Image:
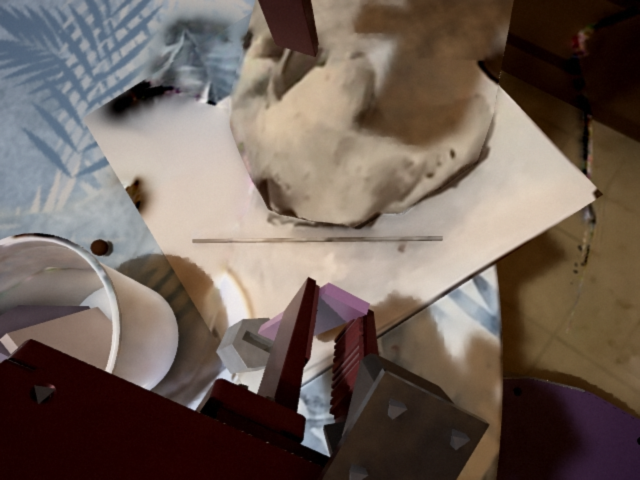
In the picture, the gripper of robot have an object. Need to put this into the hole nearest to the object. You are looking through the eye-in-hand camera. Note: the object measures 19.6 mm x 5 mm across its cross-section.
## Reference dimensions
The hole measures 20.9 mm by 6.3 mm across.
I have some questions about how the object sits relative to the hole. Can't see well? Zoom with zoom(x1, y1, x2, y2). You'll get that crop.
zoom(220, 290, 320, 390)
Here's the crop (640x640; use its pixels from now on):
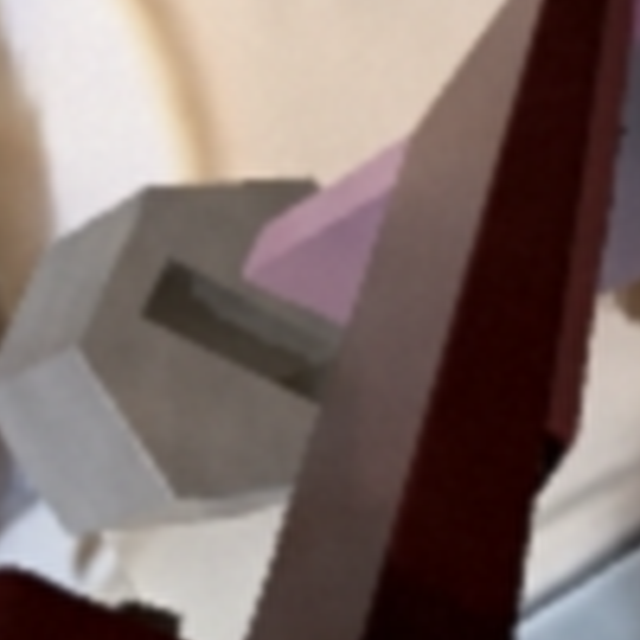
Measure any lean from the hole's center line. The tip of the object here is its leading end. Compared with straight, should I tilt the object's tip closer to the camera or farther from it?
Closer to the camera.
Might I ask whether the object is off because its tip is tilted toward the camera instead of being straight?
No
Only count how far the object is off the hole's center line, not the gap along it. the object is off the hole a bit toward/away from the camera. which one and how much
away, 2 mm
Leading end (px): (346, 297)
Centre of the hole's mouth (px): (247, 333)
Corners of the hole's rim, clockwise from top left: (167, 257), (350, 351), (326, 410), (141, 315)
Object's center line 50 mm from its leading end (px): (531, 201)
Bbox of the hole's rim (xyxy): [141, 257, 350, 410]
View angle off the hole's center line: 21.9°
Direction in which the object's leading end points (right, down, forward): [-0.38, 0.33, 0.87]
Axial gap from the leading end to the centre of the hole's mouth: 20 mm
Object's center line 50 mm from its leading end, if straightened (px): (585, 193)
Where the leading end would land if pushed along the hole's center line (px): (268, 330)
